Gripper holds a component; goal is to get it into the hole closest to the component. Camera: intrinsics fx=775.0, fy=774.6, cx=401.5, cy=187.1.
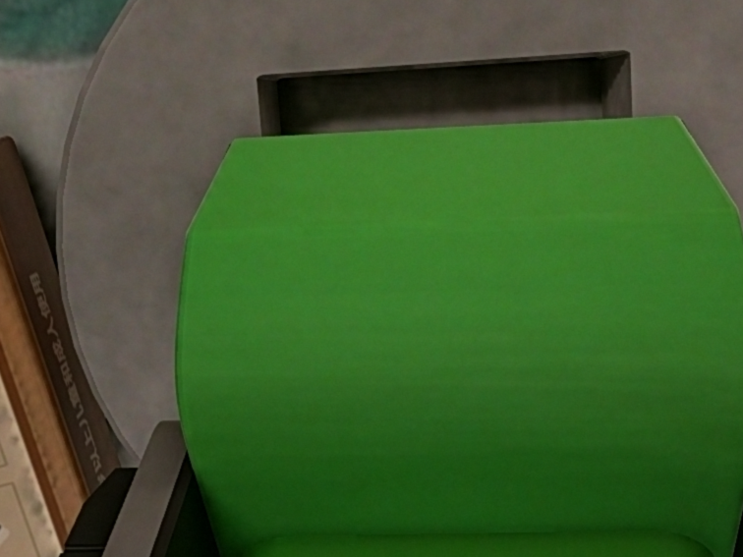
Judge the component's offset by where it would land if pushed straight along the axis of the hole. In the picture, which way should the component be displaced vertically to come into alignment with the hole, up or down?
Up

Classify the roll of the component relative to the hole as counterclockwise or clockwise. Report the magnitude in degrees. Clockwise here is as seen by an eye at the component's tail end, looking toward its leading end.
0 degrees

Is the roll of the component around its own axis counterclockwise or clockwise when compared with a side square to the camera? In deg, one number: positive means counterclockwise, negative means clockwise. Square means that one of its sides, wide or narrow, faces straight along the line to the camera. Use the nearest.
0

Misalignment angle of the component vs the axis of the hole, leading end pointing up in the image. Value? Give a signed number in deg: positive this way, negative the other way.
+24

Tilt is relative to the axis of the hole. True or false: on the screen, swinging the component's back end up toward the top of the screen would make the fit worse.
False

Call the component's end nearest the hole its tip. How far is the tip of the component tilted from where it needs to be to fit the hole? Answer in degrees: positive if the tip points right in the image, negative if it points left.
+2°

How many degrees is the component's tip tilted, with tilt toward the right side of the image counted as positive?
2°

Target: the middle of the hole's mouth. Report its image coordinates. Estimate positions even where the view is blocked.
[453, 247]

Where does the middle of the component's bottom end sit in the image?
[460, 304]

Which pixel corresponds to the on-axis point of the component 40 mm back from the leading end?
[469, 527]

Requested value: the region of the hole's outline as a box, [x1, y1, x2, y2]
[256, 49, 642, 434]

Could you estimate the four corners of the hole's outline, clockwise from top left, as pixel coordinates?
[256, 75], [630, 49], [642, 413], [287, 434]

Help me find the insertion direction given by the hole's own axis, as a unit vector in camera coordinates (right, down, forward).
[0.01, -0.11, 0.99]

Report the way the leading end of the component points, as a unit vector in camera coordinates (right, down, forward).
[0.04, -0.50, 0.86]

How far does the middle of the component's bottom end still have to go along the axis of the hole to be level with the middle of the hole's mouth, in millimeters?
Can't tell exactly from nearly end-on: probably 13 to 28 mm. A look from the side would settle it.

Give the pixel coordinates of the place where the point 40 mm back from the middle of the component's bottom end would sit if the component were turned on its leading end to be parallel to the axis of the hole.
[485, 403]

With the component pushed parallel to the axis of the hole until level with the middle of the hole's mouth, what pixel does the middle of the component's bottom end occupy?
[454, 282]
